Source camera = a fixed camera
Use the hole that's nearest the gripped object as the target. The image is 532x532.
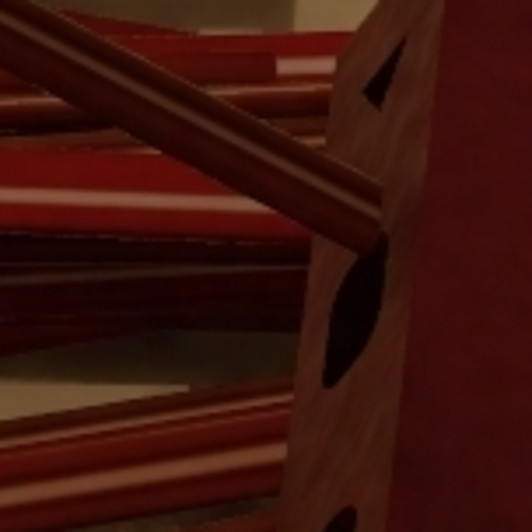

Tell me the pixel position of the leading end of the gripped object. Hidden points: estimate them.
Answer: (373, 220)
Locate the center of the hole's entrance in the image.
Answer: (355, 310)
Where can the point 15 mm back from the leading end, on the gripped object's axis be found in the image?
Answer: (142, 99)
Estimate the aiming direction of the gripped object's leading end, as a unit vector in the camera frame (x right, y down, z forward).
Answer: [0.86, 0.45, 0.23]
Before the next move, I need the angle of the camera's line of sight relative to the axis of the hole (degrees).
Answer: 74°
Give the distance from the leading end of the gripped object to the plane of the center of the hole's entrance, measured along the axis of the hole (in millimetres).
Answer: 1.9 mm
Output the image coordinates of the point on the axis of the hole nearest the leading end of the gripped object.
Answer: (325, 294)
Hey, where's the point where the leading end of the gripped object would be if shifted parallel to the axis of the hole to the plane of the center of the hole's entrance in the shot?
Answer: (403, 236)
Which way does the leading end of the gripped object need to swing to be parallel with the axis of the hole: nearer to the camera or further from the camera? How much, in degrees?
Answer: 0°
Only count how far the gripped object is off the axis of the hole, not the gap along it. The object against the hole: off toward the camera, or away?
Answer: toward the camera
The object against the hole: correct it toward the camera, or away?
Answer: away
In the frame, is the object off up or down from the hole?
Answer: up
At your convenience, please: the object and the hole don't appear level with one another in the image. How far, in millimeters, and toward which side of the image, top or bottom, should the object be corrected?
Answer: Toward the bottom, 4.9 mm
